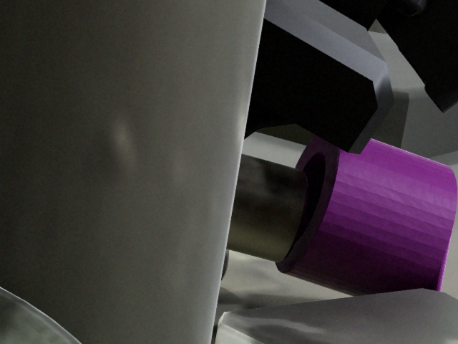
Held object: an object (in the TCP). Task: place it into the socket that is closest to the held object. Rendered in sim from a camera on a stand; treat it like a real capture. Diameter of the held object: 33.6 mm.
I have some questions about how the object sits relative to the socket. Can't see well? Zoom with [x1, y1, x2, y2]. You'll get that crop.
[110, 94, 360, 344]
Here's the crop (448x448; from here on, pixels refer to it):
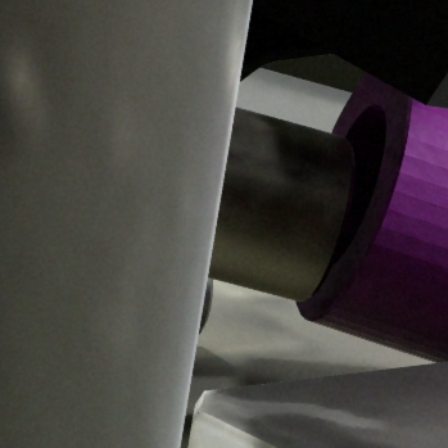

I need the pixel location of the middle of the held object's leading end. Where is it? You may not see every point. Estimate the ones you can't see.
(326, 220)

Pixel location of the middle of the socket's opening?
(349, 186)

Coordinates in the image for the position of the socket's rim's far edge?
(326, 179)

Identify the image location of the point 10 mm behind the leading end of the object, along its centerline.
(279, 207)

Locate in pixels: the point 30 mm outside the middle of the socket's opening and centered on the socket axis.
(209, 138)

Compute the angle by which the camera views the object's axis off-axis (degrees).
76°

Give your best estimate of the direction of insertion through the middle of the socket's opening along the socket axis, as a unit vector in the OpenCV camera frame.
[0.92, 0.32, 0.23]

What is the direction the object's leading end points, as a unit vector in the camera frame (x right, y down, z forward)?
[0.94, 0.26, 0.21]

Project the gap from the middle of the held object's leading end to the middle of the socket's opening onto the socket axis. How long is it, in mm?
2.2 mm

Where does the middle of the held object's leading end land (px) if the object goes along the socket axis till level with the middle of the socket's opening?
(336, 223)

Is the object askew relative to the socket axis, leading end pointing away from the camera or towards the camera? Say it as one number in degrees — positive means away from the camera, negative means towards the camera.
-1

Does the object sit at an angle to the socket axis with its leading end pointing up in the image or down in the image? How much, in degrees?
up, 4°

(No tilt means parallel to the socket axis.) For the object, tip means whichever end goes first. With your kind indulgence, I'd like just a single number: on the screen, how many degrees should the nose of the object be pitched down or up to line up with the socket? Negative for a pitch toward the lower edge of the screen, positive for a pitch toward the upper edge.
-4°
